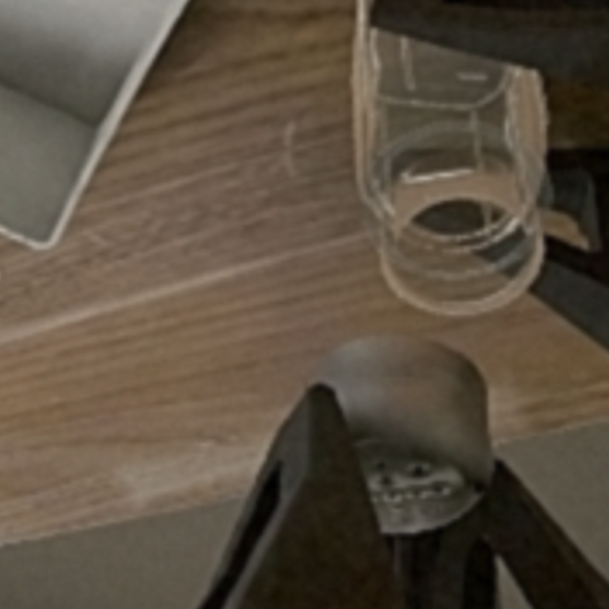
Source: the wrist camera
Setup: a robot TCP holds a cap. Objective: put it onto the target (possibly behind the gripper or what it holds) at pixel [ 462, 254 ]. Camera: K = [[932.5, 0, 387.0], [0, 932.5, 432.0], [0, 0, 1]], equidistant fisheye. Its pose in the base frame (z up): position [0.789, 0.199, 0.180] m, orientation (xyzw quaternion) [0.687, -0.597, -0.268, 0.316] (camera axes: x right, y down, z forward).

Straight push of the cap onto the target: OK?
Not yet. Swing the cap's tail end 3 deg right and 3 deg toward the camera, pivoting on its leading end. Move the cap 13.5 mm right and 17.8 mm toward the camera. Then guide it straight on.
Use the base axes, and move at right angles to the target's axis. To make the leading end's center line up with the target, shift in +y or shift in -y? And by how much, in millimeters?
-y, 9.3 mm
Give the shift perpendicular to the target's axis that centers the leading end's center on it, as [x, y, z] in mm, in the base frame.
[20.3, -9.3, 0.0]
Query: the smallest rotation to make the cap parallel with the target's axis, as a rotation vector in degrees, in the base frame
[2, 3, 0]
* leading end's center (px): (396, 397)
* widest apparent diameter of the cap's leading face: 183 px
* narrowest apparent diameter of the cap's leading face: 118 px
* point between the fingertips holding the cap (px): (393, 443)
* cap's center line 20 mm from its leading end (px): (392, 488)
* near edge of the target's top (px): (460, 186)
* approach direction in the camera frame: [-0.01, -0.75, 0.66]
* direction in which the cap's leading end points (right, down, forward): [0.04, -0.79, 0.62]
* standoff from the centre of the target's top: 18.0 mm
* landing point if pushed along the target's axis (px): (395, 330)
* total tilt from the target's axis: 4 deg
